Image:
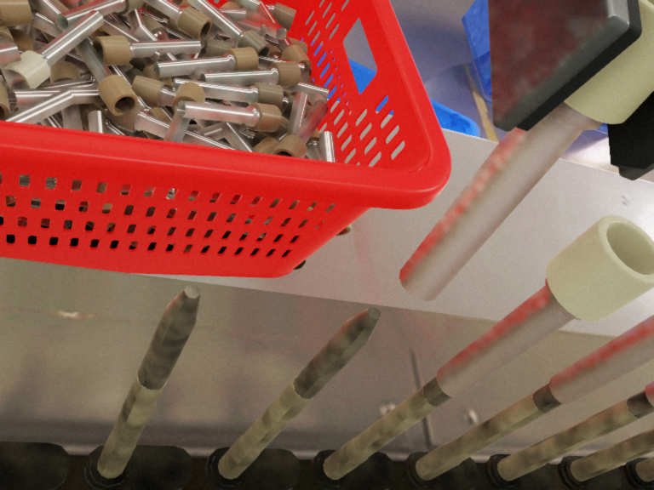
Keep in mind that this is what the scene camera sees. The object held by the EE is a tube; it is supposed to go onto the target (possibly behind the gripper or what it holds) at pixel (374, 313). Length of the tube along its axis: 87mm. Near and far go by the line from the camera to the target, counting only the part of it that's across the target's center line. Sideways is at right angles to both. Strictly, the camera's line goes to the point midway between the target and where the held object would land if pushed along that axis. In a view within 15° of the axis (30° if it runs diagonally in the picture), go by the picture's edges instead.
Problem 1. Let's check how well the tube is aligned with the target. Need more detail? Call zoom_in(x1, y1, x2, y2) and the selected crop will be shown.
zoom_in(320, 220, 470, 370)
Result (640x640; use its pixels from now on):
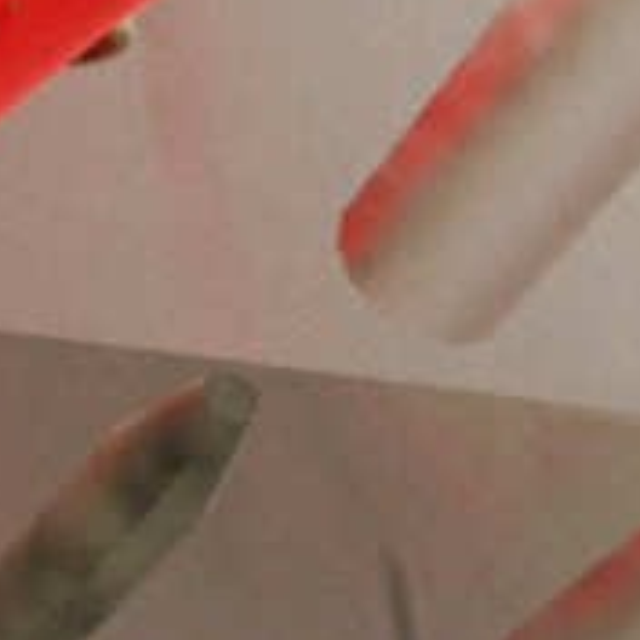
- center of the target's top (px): [231, 396]
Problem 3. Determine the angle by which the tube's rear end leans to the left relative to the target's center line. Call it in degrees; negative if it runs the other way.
3.5
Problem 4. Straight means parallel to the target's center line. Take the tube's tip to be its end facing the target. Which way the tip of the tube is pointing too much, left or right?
It points too much to the right.
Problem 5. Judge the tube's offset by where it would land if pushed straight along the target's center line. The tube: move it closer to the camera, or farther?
Closer
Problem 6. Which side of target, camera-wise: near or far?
Far.
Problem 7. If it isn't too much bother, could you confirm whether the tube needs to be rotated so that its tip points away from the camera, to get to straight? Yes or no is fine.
Yes
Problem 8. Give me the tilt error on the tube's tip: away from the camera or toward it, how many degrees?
Toward the camera, 3.9°
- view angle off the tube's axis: 49.4°
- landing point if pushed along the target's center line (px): [317, 374]
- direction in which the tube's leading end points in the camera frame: [-0.38, 0.63, 0.68]
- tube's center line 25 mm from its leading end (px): [637, 7]
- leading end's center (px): [423, 266]
